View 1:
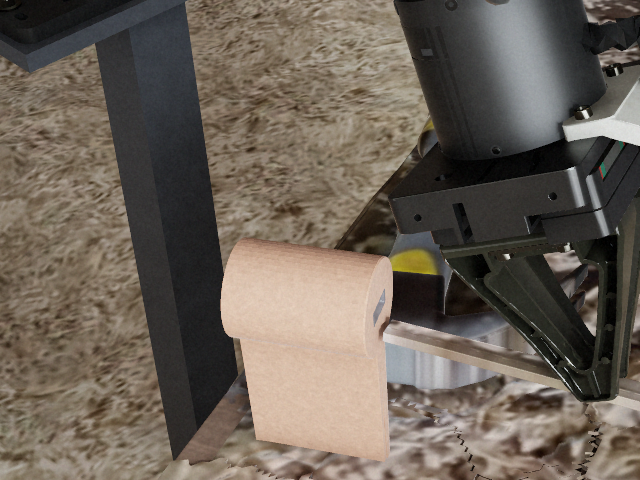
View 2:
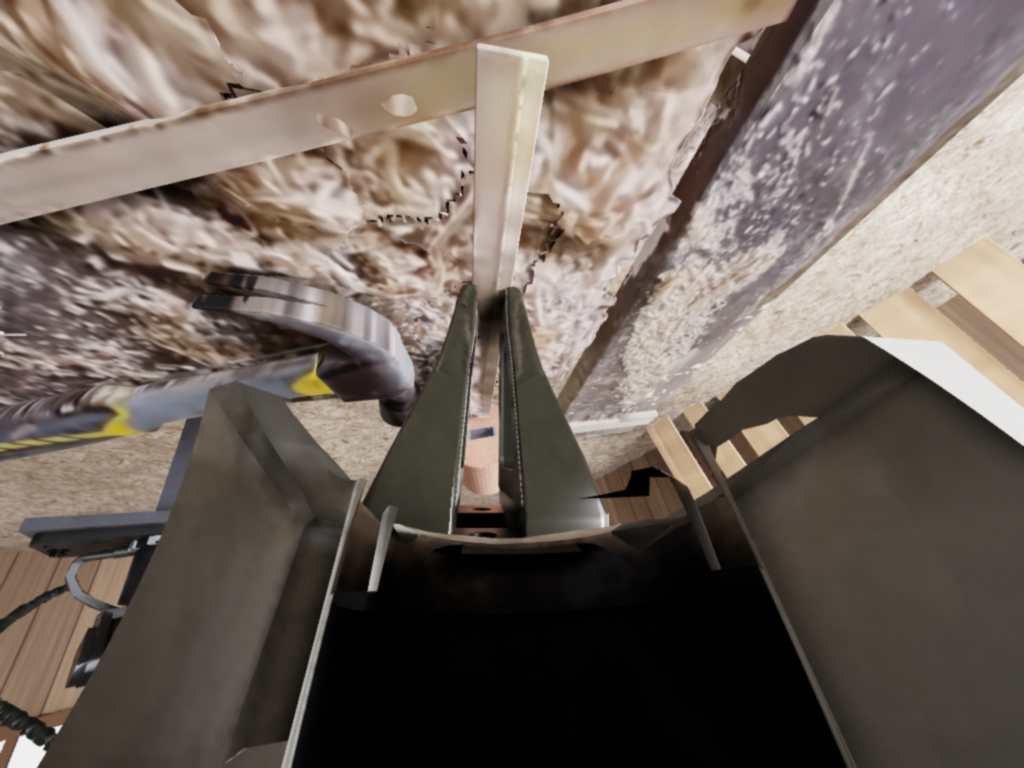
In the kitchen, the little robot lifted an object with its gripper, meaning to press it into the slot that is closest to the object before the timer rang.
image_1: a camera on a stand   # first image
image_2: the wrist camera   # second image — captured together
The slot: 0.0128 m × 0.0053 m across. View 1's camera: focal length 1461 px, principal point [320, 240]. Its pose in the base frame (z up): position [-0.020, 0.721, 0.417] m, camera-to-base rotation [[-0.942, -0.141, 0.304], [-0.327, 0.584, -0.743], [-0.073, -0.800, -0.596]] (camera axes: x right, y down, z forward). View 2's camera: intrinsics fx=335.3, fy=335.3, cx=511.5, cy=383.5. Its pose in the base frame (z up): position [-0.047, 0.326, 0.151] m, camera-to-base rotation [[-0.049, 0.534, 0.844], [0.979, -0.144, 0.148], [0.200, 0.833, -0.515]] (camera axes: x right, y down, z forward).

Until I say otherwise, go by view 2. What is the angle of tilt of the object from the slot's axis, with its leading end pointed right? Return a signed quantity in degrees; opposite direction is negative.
-6
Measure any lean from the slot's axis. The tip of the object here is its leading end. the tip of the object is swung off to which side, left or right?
left
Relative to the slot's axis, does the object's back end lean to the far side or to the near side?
far side
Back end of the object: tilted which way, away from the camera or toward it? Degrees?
Away from the camera, 3°
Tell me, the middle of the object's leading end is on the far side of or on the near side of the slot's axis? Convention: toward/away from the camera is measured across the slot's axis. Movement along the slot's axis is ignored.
far side
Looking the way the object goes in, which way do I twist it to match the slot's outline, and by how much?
Counterclockwise, 12°
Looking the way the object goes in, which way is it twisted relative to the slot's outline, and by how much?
Clockwise, 12°
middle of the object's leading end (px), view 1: [386, 329]
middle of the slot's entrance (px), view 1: [379, 307]
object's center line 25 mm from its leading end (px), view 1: [450, 346]
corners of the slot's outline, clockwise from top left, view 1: [383, 291], [384, 302], [374, 324], [374, 313]
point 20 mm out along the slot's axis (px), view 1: [432, 315]
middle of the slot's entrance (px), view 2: [481, 433]
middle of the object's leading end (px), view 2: [479, 415]
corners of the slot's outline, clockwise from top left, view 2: [468, 430], [492, 426], [494, 435], [470, 439]
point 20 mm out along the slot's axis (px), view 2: [479, 416]
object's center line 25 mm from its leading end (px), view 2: [482, 388]
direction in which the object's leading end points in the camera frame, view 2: [-0.12, 0.58, 0.81]
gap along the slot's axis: 0.23 cm
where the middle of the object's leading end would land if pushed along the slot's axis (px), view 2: [480, 416]
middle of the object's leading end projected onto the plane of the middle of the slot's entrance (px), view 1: [380, 328]
